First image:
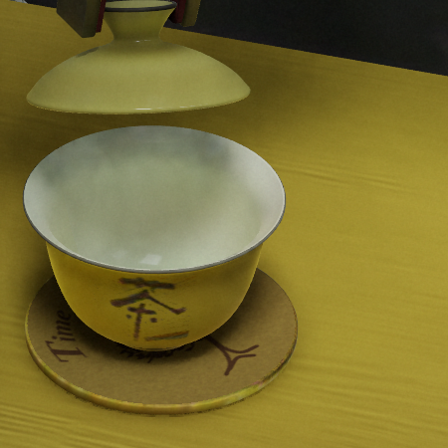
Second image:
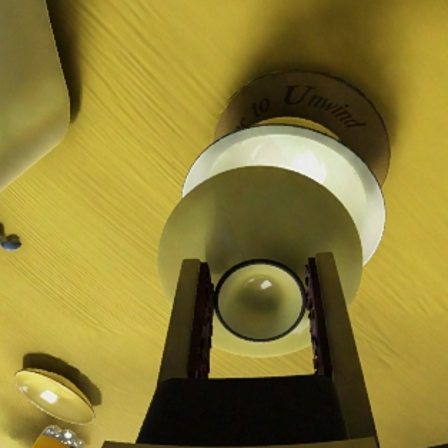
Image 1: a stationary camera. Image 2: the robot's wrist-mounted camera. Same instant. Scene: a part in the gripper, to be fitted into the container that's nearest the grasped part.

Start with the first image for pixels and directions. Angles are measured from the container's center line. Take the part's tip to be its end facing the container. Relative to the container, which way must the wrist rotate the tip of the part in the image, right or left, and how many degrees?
Left, 3 degrees

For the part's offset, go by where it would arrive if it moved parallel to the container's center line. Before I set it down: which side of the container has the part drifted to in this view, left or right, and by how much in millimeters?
Left, 5.6 millimeters

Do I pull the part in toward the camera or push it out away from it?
Pull it in toward the camera, 3.1 mm.

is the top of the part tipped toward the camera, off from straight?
no

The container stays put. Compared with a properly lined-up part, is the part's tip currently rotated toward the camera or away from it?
The tip is rotated 23° toward the camera.
